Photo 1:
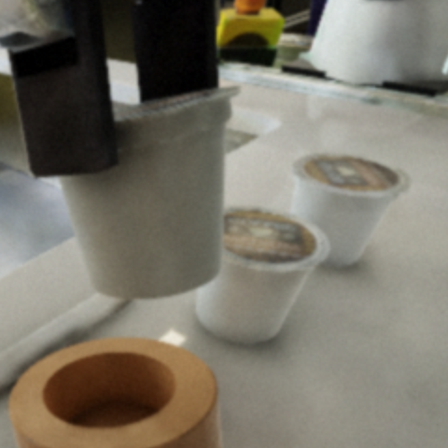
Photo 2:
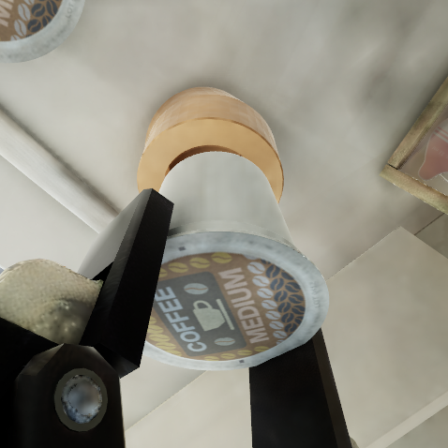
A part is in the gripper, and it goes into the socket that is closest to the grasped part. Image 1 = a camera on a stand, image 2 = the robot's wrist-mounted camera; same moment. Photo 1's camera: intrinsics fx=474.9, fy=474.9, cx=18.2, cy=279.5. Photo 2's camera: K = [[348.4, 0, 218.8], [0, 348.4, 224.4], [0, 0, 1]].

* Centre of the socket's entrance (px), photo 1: (107, 385)
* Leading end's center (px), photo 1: (152, 273)
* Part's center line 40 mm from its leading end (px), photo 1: (133, 129)
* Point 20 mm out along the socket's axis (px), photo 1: (97, 328)
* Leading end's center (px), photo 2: (215, 200)
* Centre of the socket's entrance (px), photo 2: (210, 188)
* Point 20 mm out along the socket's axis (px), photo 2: (209, 216)
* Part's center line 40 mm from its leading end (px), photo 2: (217, 298)
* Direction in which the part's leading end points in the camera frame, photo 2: [-0.02, -0.64, 0.77]
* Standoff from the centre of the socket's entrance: 34.4 mm
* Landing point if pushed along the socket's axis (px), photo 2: (216, 151)
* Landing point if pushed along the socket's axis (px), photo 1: (165, 377)

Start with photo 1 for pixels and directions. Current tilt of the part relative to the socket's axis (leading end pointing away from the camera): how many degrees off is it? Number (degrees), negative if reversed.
1
